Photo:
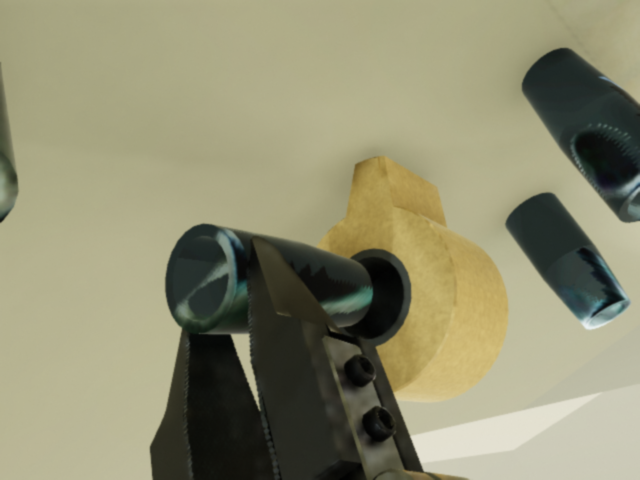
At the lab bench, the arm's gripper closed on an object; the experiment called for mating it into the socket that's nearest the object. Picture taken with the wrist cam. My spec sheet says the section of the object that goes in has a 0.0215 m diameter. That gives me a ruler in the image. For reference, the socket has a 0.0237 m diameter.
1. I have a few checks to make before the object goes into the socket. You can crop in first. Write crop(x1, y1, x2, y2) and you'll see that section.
crop(90, 140, 430, 480)
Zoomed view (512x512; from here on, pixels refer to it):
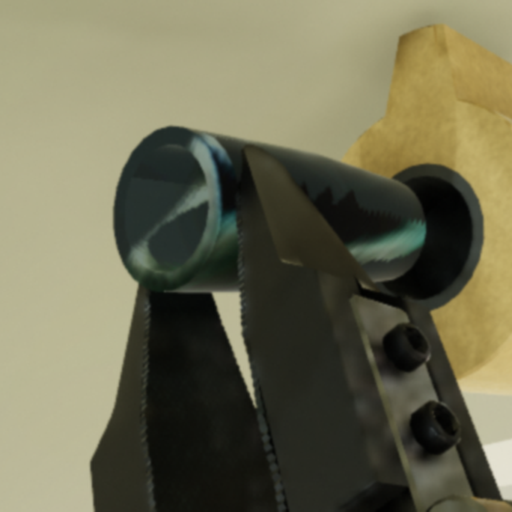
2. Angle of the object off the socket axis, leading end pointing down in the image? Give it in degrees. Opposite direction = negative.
-6
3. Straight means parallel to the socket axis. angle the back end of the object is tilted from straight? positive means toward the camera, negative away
+2°
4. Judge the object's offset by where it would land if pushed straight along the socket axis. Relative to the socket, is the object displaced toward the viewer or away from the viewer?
Away from the viewer
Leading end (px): (383, 229)
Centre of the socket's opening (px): (419, 237)
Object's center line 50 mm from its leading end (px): (175, 209)
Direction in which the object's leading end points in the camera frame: [0.63, 0.12, 0.77]
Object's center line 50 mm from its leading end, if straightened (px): (175, 170)
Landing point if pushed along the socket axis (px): (408, 236)
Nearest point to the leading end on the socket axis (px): (394, 230)
